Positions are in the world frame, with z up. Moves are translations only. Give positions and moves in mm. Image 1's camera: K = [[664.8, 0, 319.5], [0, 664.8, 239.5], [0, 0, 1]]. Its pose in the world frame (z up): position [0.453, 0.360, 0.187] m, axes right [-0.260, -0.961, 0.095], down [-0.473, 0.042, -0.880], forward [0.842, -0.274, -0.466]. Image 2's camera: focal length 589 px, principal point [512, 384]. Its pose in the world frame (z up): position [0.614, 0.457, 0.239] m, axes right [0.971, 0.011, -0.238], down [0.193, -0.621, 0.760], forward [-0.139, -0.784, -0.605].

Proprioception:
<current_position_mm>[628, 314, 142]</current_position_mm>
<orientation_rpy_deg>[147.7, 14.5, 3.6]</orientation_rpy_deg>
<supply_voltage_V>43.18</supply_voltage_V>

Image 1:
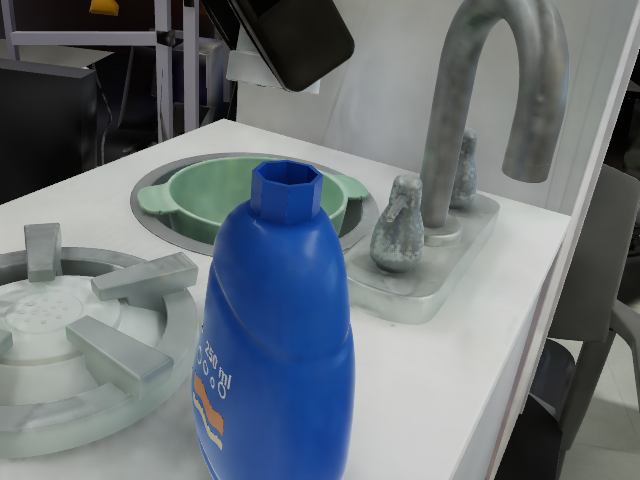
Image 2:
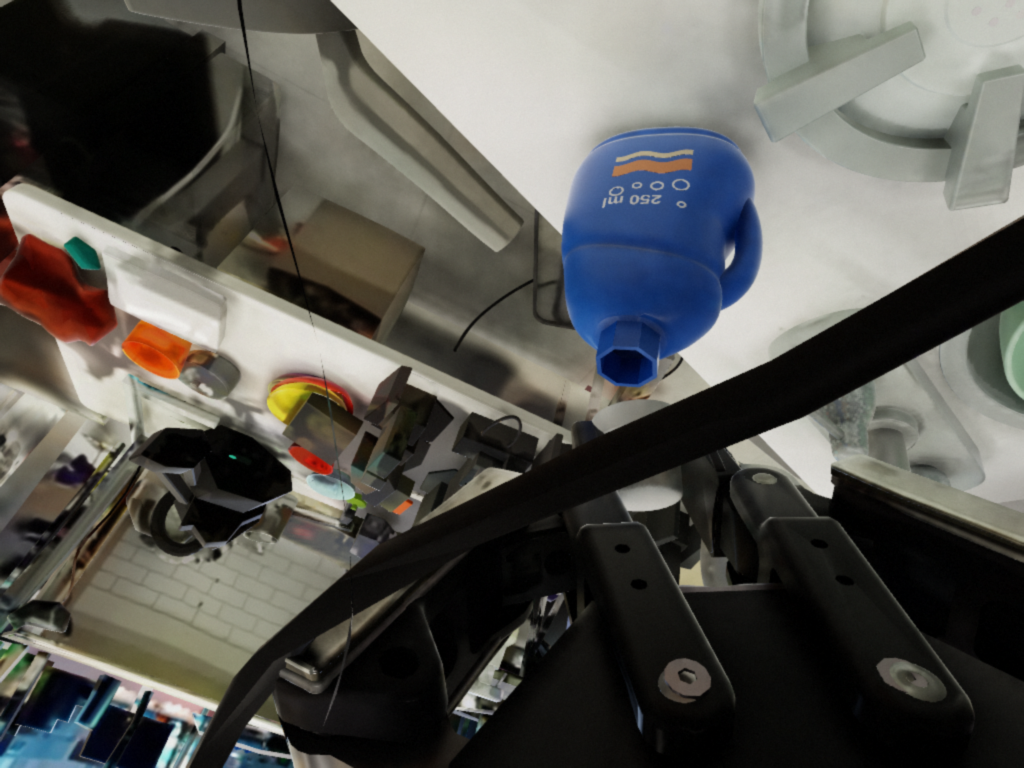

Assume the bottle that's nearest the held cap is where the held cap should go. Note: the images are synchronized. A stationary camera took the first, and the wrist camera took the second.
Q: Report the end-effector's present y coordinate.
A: 314 mm
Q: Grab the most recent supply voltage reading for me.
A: 43.18 V
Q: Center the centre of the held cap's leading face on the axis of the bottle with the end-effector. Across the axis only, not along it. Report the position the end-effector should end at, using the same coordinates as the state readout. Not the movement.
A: [623, 309, 142]
